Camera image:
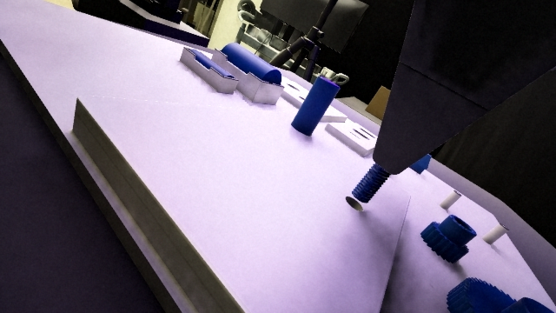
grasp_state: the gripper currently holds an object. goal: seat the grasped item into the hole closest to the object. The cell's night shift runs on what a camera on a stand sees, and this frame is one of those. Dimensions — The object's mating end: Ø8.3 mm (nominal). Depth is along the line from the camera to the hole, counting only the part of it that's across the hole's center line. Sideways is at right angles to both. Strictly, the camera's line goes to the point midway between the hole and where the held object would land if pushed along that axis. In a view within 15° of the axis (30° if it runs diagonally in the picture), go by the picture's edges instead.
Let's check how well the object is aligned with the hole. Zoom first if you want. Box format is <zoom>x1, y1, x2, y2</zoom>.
<zoom>300, 140, 400, 240</zoom>
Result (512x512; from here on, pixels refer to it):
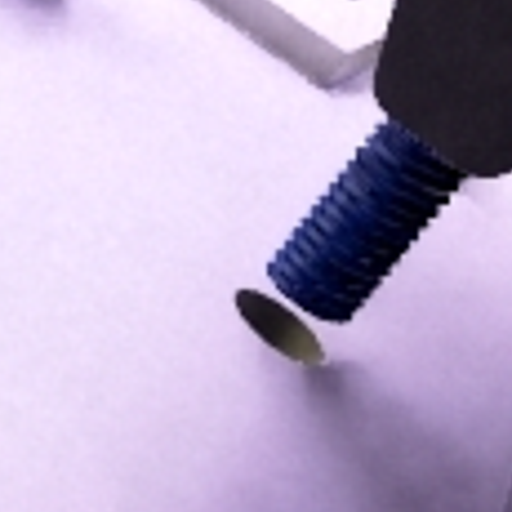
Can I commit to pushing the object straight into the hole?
Yes. It's lined up and straight, so guide it straight in.
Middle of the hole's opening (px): (280, 325)
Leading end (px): (306, 293)
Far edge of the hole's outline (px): (292, 310)
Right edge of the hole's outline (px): (323, 360)
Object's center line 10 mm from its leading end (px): (377, 205)
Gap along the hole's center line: 4 mm
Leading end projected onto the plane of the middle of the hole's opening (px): (280, 324)
